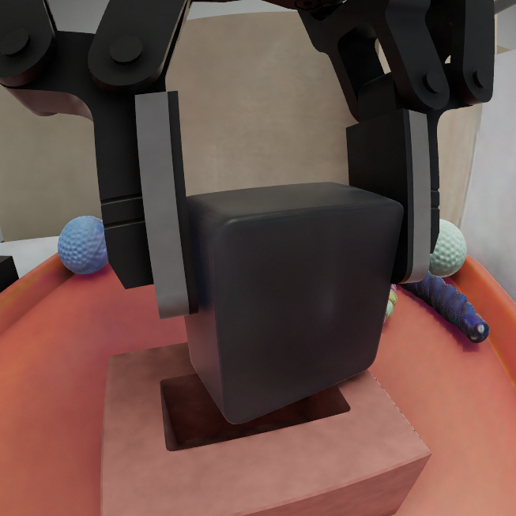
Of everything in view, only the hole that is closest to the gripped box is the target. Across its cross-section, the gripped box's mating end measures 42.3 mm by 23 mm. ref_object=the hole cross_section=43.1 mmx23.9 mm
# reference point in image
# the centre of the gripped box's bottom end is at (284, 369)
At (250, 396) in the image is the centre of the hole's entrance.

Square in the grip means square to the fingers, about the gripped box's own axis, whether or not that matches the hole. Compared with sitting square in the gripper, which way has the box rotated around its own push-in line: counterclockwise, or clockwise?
It has rotated counterclockwise, by 11 degrees.

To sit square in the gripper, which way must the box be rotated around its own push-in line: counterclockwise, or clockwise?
It must be rotated clockwise, by 11 degrees.
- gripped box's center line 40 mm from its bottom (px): (295, 209)

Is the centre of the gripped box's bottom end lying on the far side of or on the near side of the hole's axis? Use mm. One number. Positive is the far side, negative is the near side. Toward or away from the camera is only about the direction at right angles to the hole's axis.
7
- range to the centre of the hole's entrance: 8.3 cm
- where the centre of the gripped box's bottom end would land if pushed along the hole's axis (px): (284, 376)
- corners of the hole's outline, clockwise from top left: (159, 380), (314, 351), (353, 410), (166, 452)
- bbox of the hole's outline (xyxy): [159, 351, 353, 452]

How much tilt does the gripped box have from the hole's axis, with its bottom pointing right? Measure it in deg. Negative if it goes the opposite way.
-1

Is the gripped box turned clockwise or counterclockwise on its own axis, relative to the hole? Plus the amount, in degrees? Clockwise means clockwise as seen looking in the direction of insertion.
counterclockwise, 13°

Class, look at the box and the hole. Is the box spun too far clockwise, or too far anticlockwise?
anticlockwise

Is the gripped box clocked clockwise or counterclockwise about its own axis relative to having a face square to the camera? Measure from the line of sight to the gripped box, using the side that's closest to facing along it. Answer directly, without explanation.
counterclockwise
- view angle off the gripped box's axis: 49°
